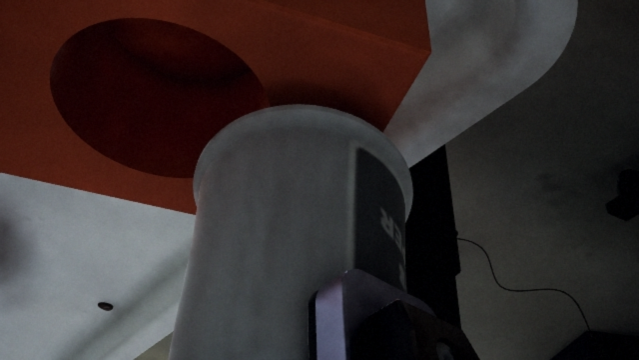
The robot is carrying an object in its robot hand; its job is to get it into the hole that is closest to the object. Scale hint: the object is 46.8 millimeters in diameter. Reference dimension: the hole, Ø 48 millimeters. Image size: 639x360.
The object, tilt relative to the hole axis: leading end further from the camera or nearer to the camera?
further
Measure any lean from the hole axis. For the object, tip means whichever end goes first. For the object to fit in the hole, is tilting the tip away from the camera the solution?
No
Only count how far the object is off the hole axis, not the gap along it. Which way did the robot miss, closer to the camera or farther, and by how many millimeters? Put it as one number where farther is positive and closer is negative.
+1.8 mm
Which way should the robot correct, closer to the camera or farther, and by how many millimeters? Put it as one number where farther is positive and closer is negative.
-1.8 mm
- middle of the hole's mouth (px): [163, 109]
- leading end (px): [303, 192]
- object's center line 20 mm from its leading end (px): [297, 262]
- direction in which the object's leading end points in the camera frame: [0.03, -0.66, 0.75]
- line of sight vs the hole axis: 46.6°
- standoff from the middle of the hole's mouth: 14.8 mm
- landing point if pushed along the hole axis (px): [306, 141]
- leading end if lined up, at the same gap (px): [148, 159]
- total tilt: 9.1°
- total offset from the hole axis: 33.1 mm
